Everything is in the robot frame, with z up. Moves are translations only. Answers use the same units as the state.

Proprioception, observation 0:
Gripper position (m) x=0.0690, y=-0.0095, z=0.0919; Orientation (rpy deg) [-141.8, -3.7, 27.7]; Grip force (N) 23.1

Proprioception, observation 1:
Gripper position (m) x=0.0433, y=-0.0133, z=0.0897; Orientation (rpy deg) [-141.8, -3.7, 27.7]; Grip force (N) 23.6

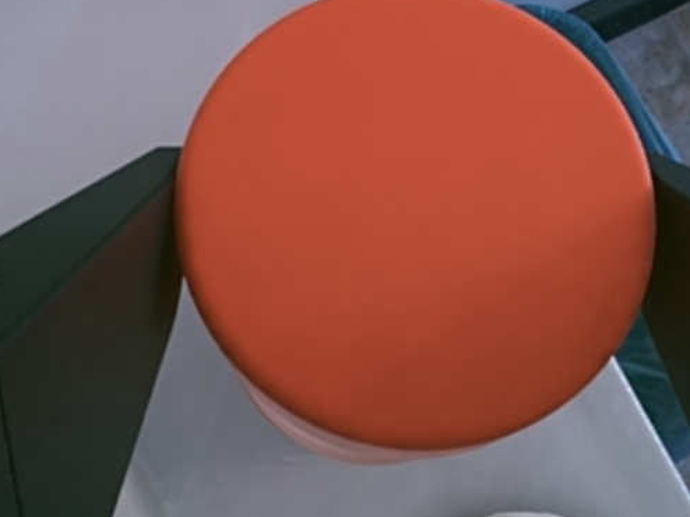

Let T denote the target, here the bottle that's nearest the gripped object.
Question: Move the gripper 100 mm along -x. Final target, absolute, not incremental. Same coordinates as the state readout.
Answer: x=-0.0567, y=-0.0133, z=0.0897

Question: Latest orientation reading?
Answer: [-141.8, -3.7, 27.7]

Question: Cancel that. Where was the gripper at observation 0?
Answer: x=0.0690, y=-0.0095, z=0.0919

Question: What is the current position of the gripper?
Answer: x=0.0433, y=-0.0133, z=0.0897
